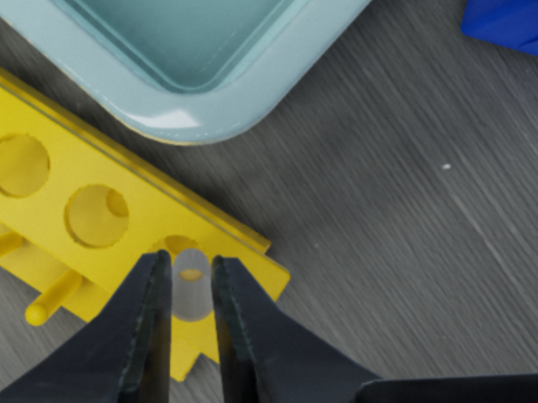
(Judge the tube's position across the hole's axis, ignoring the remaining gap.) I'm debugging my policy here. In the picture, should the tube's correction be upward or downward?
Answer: Downward
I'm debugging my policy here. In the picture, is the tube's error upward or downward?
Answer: Upward
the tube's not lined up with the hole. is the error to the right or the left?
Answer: to the right
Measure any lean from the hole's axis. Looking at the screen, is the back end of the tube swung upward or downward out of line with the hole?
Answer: upward
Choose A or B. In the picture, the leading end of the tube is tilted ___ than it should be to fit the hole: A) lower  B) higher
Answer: A
